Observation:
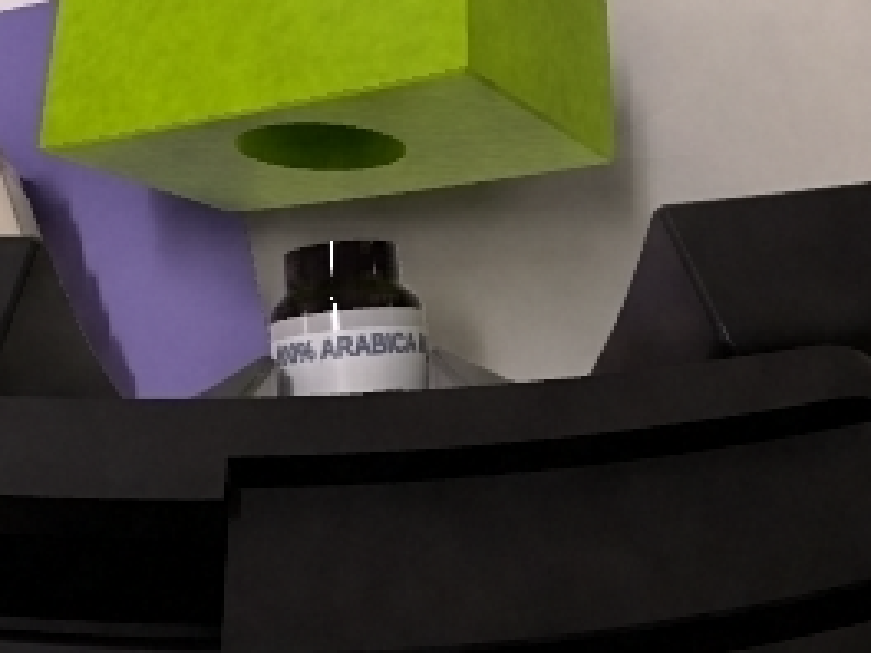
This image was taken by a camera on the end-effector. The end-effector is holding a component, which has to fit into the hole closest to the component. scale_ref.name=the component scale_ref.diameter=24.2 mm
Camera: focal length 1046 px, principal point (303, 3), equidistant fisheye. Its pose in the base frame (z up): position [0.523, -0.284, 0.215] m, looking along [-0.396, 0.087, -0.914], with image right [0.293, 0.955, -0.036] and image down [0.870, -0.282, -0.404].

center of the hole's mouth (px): (320, 148)
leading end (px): (340, 252)
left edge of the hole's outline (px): (234, 144)
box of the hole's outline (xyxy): [233, 123, 406, 170]
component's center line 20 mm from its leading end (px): (352, 378)
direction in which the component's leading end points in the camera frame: [-0.08, -0.90, 0.42]
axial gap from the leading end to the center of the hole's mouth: 16.6 mm
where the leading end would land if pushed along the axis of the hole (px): (344, 152)
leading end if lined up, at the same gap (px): (315, 250)
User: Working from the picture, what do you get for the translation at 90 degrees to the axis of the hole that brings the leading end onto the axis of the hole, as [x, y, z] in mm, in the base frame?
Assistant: [-1.3, -3.7, 1.4]
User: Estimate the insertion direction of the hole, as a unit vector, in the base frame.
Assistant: [-0.94, 0.34, 0.00]
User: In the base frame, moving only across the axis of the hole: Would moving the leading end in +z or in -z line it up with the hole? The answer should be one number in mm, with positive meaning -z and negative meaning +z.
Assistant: -1.4
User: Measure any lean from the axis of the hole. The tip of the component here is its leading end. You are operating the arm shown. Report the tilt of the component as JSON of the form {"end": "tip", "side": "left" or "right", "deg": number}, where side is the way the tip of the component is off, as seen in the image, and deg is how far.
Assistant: {"end": "tip", "side": "left", "deg": 8}
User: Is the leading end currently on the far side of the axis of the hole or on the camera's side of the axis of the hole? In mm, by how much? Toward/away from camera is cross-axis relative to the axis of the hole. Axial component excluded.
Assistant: far side, 1.3 mm
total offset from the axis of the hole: 4.2 mm
